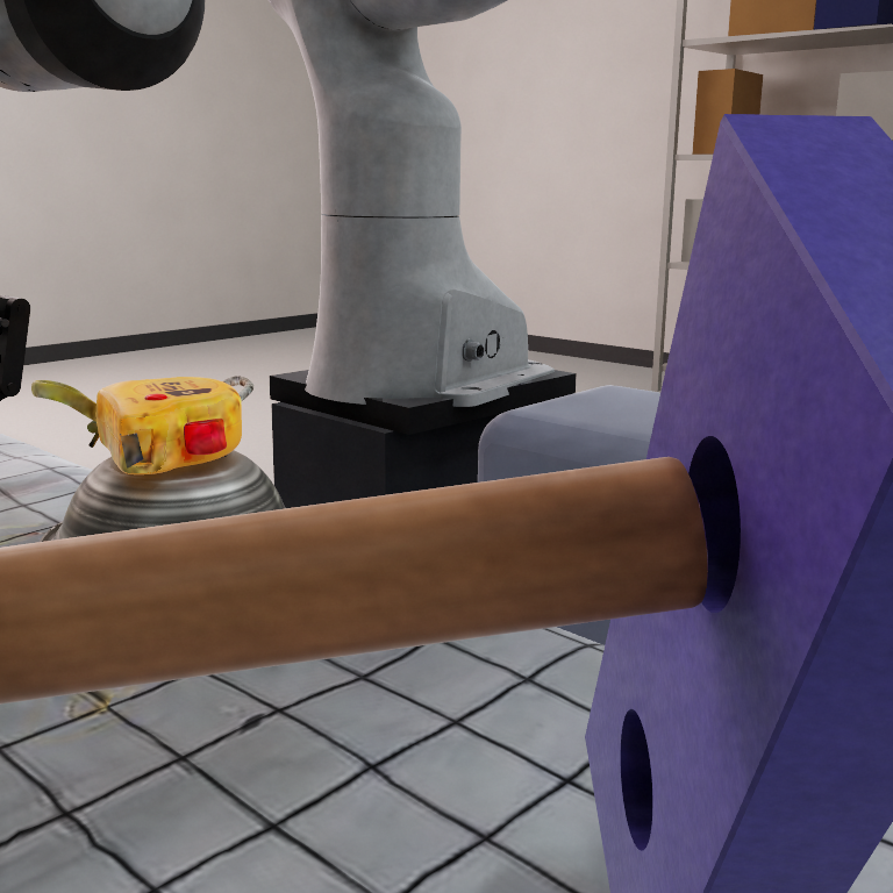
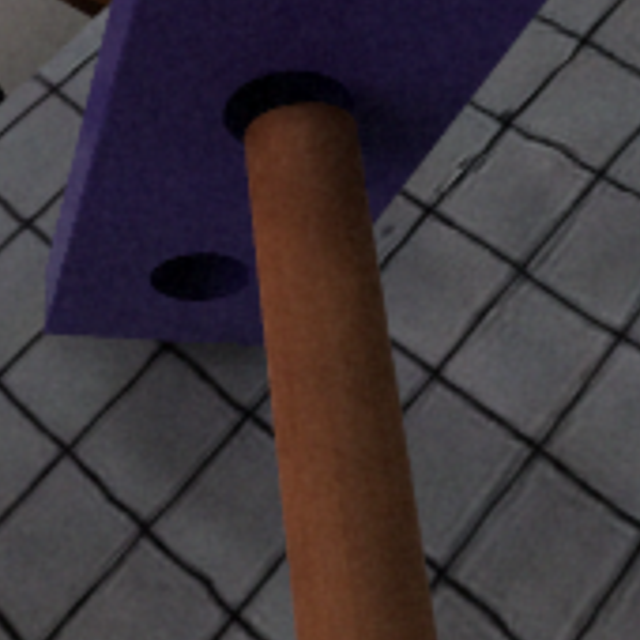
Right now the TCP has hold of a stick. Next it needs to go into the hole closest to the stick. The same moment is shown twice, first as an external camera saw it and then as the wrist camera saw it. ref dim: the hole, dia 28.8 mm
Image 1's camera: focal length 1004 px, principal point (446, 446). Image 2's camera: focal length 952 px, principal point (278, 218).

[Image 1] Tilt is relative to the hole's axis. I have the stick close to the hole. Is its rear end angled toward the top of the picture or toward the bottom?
Bottom
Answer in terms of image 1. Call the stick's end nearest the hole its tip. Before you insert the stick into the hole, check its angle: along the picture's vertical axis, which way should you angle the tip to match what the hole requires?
Down
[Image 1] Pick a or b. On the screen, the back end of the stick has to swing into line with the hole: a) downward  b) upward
b
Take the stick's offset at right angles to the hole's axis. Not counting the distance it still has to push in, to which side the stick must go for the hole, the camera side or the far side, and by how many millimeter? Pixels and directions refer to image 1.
To the far side, 1.7 mm.
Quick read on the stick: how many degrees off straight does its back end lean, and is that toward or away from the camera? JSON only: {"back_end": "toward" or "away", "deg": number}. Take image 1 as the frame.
{"back_end": "away", "deg": 2.5}
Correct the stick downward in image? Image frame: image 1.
No
